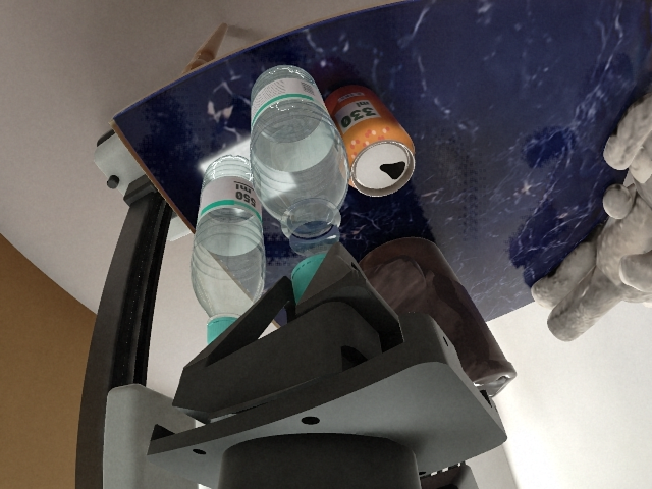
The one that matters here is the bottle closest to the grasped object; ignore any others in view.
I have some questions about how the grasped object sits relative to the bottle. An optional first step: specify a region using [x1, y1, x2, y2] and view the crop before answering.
[230, 180, 360, 310]
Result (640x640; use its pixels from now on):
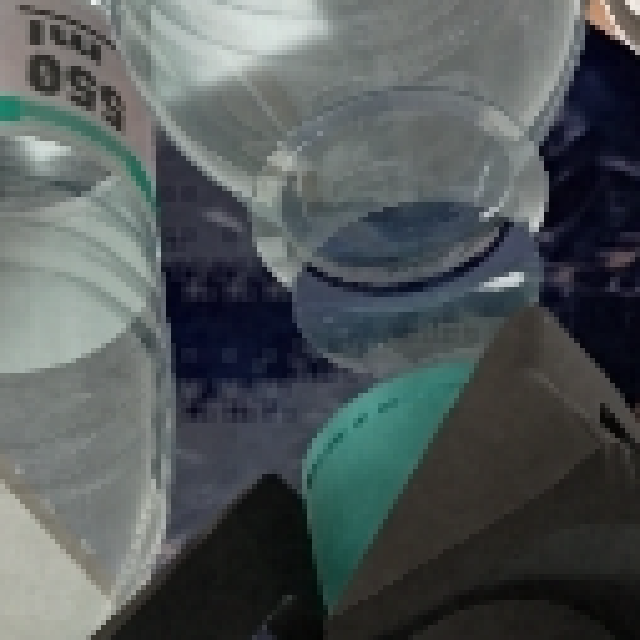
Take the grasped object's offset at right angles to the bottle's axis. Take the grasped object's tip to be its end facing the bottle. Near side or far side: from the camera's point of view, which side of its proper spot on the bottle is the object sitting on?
Far side
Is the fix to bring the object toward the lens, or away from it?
Toward the lens, 13.2 mm.
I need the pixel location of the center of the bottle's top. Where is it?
[401, 212]
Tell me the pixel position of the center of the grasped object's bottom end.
[453, 463]
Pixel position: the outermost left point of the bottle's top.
[254, 244]
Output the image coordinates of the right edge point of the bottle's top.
[548, 180]
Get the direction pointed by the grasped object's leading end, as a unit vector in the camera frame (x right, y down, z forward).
[-0.18, -0.71, 0.68]
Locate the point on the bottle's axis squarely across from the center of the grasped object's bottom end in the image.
[437, 381]
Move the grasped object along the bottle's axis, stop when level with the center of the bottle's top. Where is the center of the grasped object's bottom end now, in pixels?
[416, 295]
